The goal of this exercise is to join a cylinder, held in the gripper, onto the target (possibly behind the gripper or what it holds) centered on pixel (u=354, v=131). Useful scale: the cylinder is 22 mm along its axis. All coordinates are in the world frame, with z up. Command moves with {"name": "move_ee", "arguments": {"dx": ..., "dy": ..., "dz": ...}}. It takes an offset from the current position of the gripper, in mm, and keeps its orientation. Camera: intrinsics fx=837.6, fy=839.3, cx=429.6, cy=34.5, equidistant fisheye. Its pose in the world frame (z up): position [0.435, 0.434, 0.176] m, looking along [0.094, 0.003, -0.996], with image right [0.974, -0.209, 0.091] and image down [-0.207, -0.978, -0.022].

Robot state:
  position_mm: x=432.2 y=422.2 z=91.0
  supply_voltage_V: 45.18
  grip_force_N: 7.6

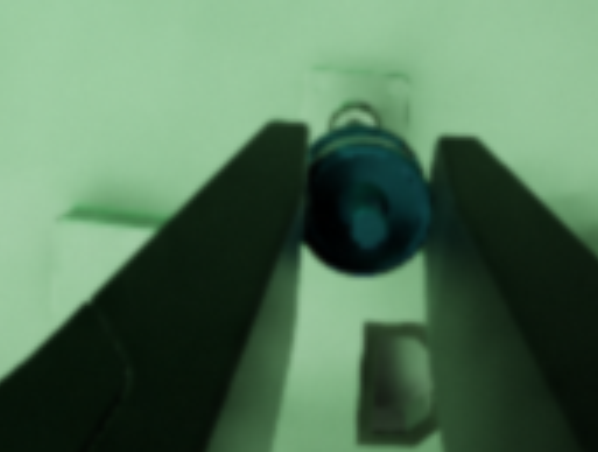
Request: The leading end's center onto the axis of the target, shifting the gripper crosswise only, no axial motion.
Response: {"name": "move_ee", "arguments": {"dx": 0.2, "dy": 3.2, "dz": 0.0}}
